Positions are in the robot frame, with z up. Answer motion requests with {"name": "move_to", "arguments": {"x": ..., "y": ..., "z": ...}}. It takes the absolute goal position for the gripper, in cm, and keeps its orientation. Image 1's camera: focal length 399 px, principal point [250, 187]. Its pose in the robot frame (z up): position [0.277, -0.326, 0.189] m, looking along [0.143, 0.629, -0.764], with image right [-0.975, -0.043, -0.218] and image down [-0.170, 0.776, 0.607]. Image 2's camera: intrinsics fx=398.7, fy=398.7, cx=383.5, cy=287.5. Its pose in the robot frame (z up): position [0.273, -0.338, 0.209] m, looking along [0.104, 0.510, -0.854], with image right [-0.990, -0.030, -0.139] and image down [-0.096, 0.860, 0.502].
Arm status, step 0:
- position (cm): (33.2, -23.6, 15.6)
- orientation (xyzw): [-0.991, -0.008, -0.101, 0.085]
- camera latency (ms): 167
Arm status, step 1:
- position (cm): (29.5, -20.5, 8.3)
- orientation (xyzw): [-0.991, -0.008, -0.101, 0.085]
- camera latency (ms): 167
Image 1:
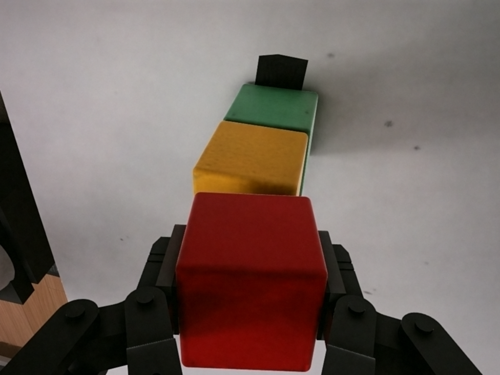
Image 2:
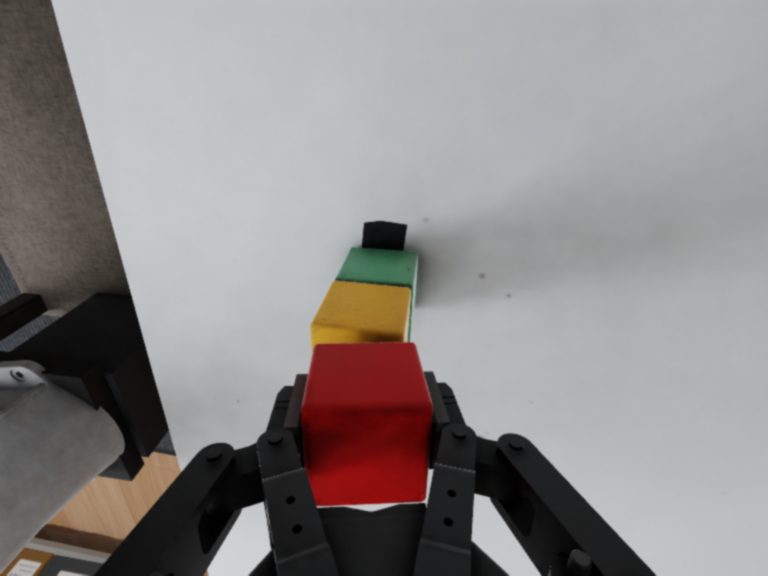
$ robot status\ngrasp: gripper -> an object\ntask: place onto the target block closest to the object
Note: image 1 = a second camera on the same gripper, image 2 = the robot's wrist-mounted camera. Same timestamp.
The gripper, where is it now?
(29.5, -20.5, 8.3)
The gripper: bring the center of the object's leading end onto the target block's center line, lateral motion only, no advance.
{"name": "move_to", "arguments": {"x": 30.3, "y": -20.2, "z": 8.3}}
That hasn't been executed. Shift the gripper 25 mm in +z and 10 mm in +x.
{"name": "move_to", "arguments": {"x": 30.5, "y": -20.5, "z": 10.8}}
